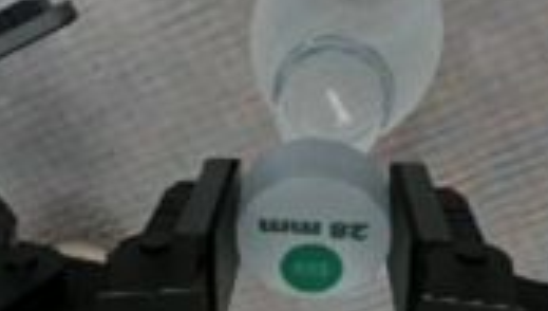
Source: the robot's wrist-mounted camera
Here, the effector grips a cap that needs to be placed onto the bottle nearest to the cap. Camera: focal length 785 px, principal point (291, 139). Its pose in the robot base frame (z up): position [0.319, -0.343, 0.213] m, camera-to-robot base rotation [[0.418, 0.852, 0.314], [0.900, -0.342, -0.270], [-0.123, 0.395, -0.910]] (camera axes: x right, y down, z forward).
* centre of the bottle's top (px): (328, 118)
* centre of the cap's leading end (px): (314, 201)
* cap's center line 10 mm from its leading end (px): (313, 230)
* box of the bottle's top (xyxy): [275, 66, 382, 166]
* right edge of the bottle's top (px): (381, 129)
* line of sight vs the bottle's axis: 22 degrees
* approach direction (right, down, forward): [0.12, -0.40, 0.91]
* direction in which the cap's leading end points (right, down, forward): [0.04, -0.51, 0.86]
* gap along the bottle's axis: 0.0339 m
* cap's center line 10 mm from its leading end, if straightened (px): (309, 225)
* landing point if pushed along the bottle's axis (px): (327, 136)
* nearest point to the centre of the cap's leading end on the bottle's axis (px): (314, 179)
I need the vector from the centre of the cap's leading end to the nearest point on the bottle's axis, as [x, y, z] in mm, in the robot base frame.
[-4.4, 2.1, 0.0]
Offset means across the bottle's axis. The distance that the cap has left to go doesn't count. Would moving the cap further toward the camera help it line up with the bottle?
Yes
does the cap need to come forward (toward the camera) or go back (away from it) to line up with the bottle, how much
forward, 4.8 mm
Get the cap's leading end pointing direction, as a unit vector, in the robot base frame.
[-0.14, -0.02, -0.99]
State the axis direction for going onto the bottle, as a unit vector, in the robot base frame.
[0.00, 0.00, -1.00]
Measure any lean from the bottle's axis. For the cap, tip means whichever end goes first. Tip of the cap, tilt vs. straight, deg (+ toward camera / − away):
6°
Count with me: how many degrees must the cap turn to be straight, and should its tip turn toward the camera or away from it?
6 degrees, away from the camera.
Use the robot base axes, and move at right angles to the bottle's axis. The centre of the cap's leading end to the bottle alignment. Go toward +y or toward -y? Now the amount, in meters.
0.0021 m +y
